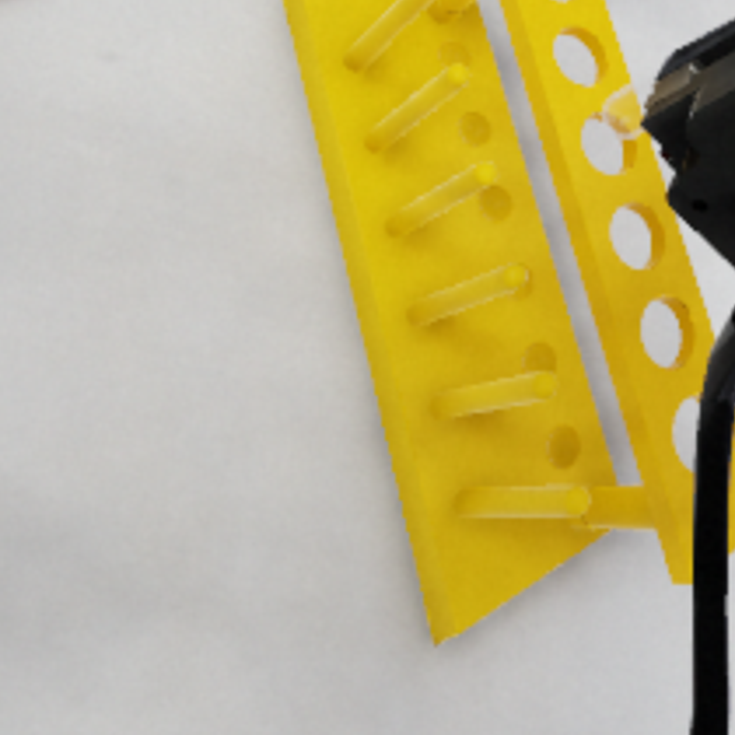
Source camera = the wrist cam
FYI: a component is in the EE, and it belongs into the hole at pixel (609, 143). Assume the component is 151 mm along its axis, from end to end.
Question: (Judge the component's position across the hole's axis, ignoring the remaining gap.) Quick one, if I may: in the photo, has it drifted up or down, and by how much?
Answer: Up, 5.4 mm

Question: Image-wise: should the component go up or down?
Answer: Down

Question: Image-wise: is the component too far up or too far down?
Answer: Too far up

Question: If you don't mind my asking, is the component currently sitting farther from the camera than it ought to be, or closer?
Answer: closer

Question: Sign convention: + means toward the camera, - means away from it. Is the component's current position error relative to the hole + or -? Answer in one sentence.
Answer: The error is +.
